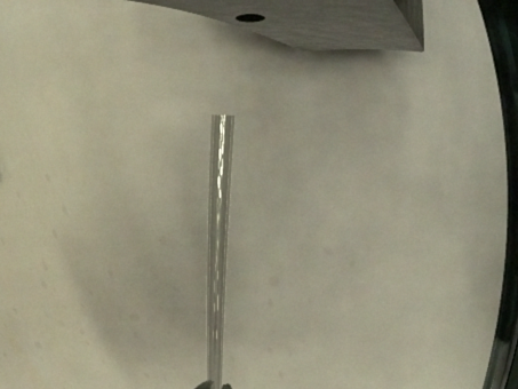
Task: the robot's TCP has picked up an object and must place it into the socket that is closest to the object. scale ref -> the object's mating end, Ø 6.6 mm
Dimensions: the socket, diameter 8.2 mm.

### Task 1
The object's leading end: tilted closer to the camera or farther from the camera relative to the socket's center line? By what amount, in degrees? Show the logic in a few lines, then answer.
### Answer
If it were straight, the object would be seen about 87° from end-on
It's seen about 90° from end-on
Its tail end leans 90 - 87 = 3° farther from the camera, so its leading end points closer to the camera
So: closer, 3 degrees
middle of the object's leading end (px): (223,115)
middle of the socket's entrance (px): (250,18)
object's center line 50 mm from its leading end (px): (216,272)
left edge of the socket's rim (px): (235,18)
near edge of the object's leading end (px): (222,115)
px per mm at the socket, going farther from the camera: 1.1
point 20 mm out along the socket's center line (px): (251,81)
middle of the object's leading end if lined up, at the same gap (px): (252,114)
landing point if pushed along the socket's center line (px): (220,16)
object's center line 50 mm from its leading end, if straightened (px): (229,276)
